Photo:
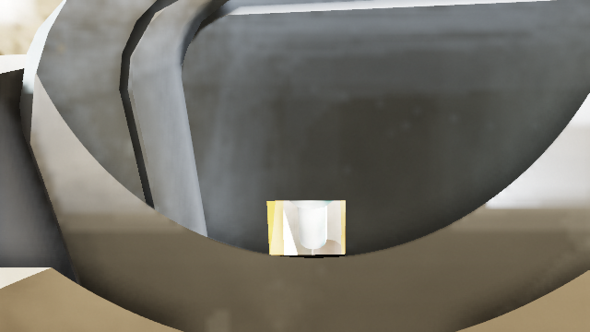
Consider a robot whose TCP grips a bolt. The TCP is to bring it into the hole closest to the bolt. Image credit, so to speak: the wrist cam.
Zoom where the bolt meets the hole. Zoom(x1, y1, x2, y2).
zoom(260, 190, 360, 290)
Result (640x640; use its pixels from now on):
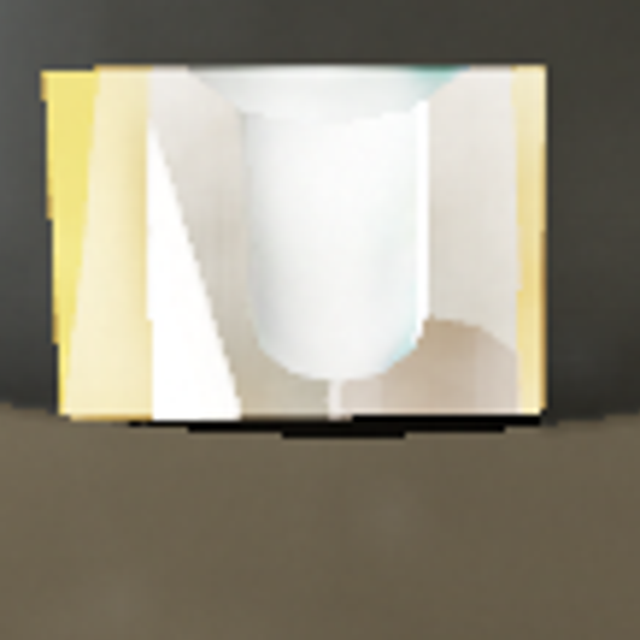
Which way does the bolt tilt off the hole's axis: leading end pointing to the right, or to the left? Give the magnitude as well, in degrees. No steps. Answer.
1 deg left
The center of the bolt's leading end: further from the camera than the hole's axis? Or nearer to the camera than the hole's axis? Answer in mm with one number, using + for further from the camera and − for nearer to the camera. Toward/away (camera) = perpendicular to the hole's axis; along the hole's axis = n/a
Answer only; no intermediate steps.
5.0
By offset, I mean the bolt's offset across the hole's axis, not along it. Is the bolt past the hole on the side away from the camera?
Yes
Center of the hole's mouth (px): (430, 397)
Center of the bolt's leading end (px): (337, 313)
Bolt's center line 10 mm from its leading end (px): (333, 196)
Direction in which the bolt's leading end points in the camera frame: [0.05, 0.81, 0.59]
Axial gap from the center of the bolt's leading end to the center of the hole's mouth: 2.1 mm
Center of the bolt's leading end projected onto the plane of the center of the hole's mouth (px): (338, 335)
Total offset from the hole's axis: 7.5 mm
